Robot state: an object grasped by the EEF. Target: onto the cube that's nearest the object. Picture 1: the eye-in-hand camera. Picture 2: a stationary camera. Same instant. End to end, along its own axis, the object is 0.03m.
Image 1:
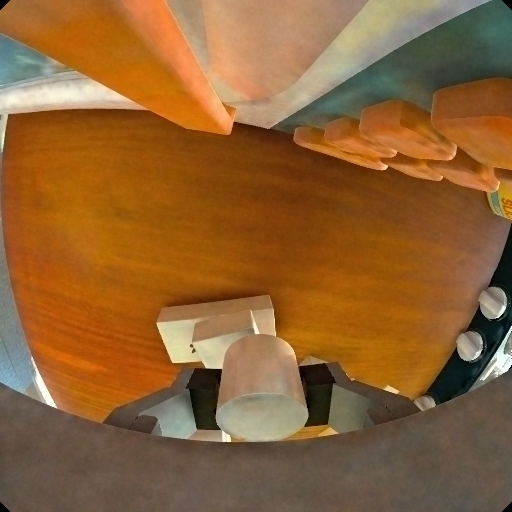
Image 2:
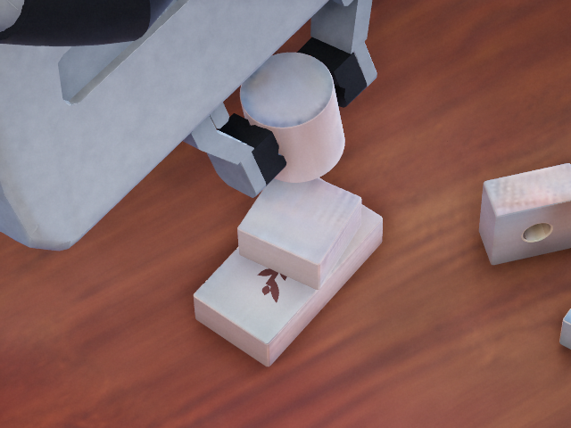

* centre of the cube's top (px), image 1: (231, 357)
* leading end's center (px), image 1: (259, 362)
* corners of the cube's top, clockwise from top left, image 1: (190, 342), (253, 326), (269, 369), (214, 382)
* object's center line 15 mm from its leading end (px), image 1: (260, 388)
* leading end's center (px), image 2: (299, 145)
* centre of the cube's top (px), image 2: (299, 212)
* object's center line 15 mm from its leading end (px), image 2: (292, 117)
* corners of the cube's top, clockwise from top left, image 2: (281, 160), (363, 196), (319, 266), (235, 228)
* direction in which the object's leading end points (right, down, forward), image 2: [0.14, 0.55, 0.82]
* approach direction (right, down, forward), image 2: [0.02, 0.56, 0.83]
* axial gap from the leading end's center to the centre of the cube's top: 14.4 mm
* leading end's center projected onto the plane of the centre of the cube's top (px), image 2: (299, 172)
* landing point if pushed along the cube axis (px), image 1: (256, 339)
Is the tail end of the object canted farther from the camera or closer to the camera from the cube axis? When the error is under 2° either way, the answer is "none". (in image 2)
none
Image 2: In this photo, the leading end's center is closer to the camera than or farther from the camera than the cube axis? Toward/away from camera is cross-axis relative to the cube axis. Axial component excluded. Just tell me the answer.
farther
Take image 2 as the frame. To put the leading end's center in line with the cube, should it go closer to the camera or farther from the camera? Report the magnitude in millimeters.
15.8 mm closer
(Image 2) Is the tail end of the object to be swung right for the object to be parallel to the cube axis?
yes
